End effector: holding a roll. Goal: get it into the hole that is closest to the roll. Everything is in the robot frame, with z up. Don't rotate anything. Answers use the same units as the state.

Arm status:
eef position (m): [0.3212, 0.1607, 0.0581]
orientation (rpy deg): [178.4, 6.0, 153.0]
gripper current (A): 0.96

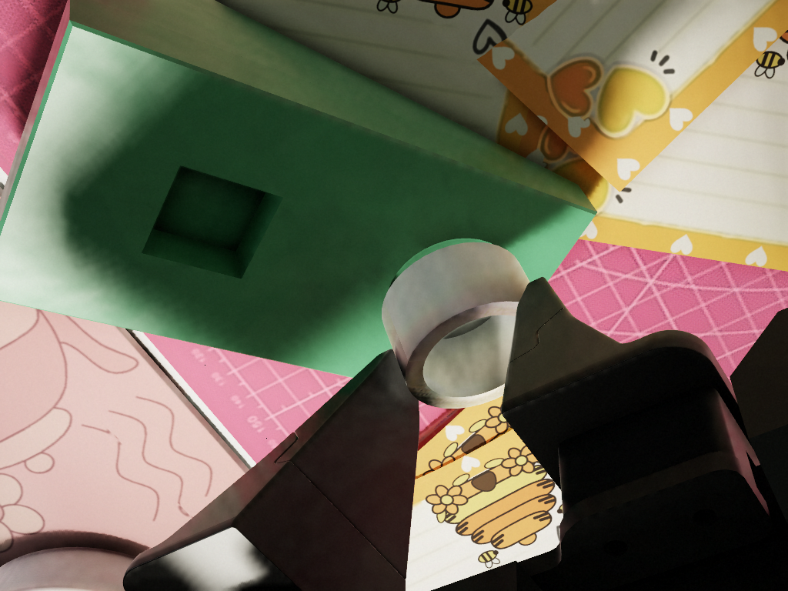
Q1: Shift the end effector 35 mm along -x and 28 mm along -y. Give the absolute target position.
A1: [0.2862, 0.1327, 0.0581]
